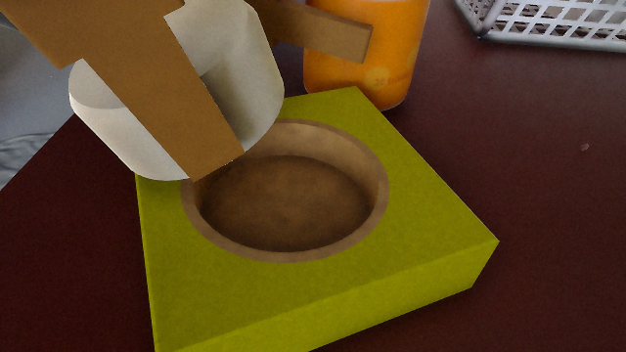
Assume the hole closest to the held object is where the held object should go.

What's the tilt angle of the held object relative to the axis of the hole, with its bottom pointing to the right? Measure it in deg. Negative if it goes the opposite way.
18
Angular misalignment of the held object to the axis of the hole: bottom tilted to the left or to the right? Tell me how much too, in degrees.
Right, 18 deg
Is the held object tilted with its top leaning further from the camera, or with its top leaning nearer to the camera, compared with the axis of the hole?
Nearer
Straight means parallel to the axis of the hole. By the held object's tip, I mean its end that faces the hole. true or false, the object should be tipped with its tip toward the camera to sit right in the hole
true
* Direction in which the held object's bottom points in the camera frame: [0.23, 0.60, 0.77]
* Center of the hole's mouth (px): (286, 176)
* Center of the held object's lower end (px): (200, 110)
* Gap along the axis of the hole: 11.0 mm
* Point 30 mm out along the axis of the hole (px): (287, 83)
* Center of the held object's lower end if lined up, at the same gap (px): (287, 146)
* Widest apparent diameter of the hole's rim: 187 px
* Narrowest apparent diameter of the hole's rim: 129 px
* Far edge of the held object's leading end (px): (199, 62)
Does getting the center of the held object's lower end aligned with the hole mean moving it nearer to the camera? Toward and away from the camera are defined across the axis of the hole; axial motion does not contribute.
Yes
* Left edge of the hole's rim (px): (191, 185)
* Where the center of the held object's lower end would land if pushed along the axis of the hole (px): (205, 140)
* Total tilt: 19 deg
